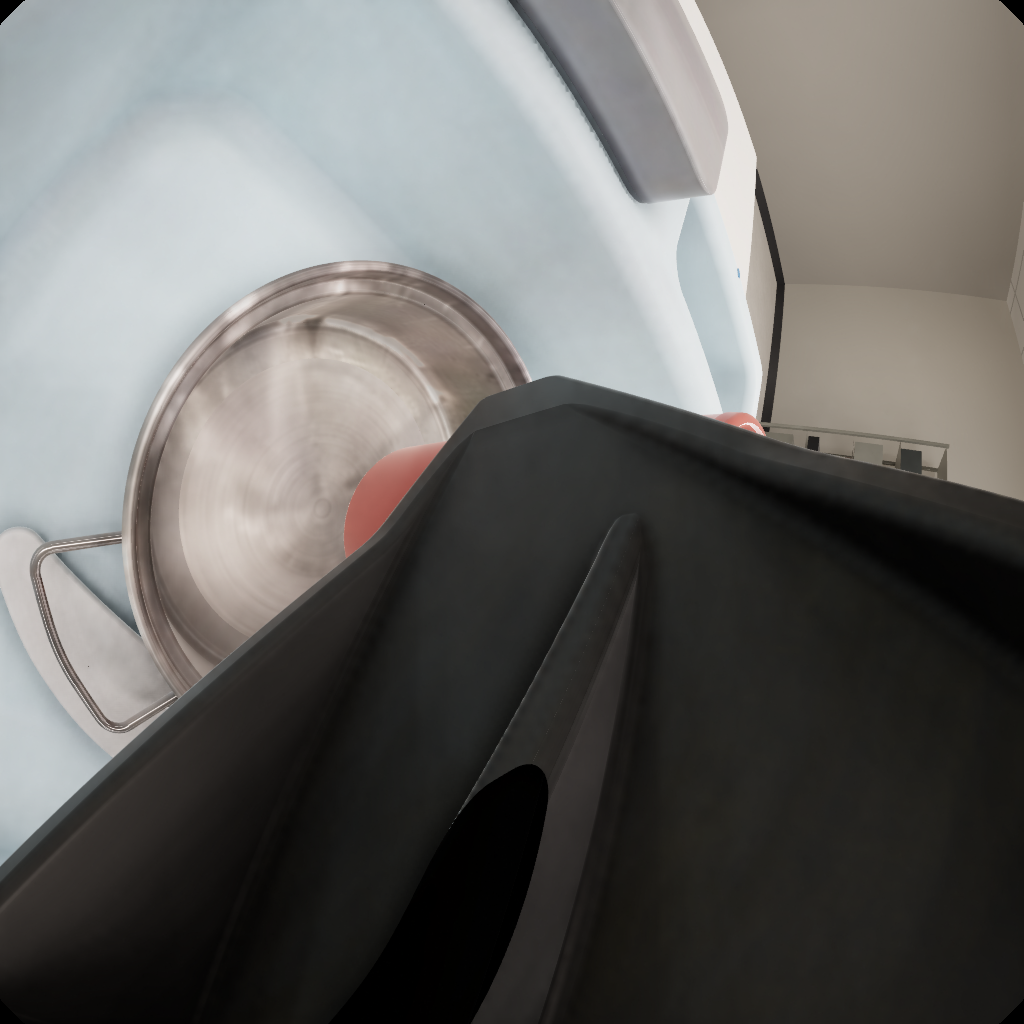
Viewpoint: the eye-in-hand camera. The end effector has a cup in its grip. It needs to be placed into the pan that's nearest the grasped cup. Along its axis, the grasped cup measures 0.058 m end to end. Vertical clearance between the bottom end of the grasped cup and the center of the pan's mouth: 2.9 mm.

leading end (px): (414, 529)
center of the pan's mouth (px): (397, 532)
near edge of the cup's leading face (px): (344, 510)
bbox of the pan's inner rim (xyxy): [138, 273, 545, 759]
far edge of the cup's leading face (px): (472, 545)
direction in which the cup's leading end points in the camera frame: [-0.74, -0.12, 0.66]
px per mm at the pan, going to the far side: 4.1
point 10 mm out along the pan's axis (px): (433, 542)
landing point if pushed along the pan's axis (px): (405, 527)
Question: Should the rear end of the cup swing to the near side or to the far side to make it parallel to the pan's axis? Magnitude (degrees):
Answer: far side, 3°
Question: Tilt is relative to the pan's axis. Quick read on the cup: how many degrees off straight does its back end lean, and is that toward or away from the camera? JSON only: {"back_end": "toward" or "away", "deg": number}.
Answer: {"back_end": "toward", "deg": 3}
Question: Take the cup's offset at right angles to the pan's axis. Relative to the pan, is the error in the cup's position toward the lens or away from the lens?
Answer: Away from the lens
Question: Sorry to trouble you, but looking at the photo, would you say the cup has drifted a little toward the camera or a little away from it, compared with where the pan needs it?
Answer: away
